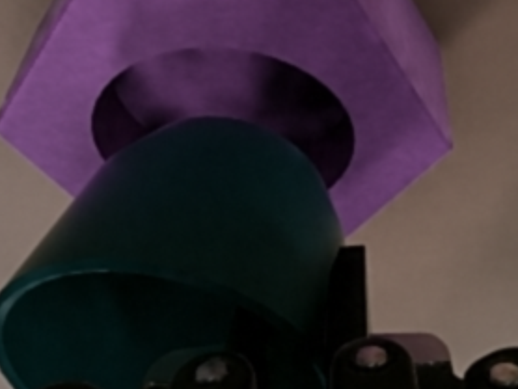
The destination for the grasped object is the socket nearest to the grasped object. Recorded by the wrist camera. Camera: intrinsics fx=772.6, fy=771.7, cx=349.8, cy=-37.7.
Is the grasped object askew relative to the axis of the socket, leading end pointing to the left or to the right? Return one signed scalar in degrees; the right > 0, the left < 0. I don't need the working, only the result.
9

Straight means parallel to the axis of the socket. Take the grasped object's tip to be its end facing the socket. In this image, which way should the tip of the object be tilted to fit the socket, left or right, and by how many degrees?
Left, 9 degrees

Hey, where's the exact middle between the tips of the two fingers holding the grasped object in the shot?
[316, 295]

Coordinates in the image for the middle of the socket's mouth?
[224, 140]

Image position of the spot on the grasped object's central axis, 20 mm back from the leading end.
[204, 265]

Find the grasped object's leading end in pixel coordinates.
[231, 189]

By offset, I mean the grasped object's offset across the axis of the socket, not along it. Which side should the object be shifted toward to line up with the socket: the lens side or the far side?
the lens side

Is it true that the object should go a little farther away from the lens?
No

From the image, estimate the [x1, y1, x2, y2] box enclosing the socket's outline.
[91, 48, 353, 216]

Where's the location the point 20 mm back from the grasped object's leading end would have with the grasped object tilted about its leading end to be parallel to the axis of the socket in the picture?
[219, 272]

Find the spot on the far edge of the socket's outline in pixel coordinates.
[213, 215]

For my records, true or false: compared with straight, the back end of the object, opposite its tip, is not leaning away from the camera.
True

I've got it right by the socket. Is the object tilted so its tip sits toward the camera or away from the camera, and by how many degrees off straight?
Tip away from the camera, 5°

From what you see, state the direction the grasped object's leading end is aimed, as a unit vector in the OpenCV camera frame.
[0.14, -0.52, 0.84]

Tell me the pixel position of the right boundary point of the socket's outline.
[352, 156]

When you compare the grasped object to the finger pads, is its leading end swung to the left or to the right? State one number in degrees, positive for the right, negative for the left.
10

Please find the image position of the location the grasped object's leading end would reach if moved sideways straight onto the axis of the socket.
[220, 162]
